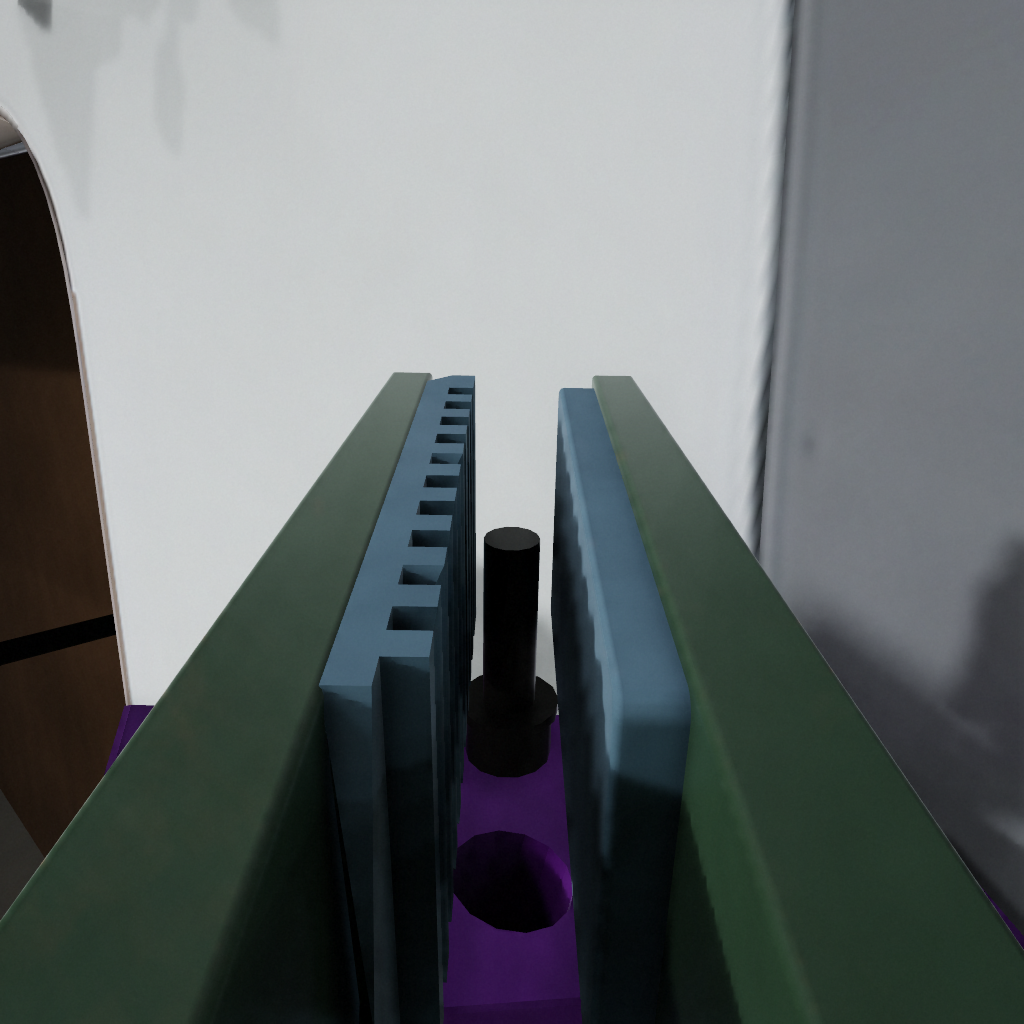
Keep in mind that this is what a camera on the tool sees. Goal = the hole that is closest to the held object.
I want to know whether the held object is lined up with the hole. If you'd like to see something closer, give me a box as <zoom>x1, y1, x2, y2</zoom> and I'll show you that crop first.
<zoom>140, 414, 750, 1024</zoom>
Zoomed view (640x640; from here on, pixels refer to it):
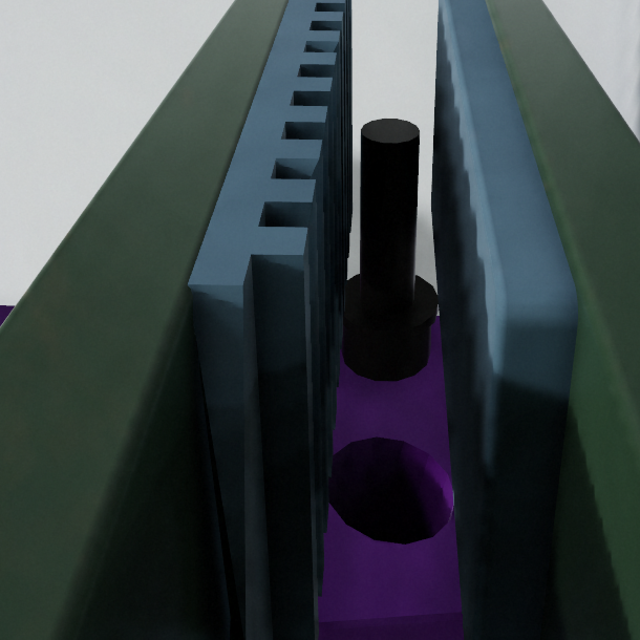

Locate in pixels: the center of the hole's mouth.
[390, 487]

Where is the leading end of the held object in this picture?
[385, 351]

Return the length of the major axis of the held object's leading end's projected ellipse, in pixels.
87

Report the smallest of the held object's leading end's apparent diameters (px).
57

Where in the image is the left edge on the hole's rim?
[325, 468]

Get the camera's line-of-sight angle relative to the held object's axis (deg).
51

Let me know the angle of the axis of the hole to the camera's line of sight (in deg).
45

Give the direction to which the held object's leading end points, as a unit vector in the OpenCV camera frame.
[-0.02, 0.92, 0.40]

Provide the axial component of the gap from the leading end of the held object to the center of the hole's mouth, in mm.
13.8

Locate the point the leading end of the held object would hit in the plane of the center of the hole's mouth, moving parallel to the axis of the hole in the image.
[359, 460]

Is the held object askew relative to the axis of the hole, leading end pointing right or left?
right

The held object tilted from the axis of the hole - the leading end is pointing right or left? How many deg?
10° right

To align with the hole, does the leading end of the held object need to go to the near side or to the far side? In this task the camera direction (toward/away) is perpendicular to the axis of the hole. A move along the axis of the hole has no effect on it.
near side

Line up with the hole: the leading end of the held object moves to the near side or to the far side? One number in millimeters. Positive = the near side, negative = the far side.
2.2

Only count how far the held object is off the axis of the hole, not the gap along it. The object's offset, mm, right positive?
-3.6 mm
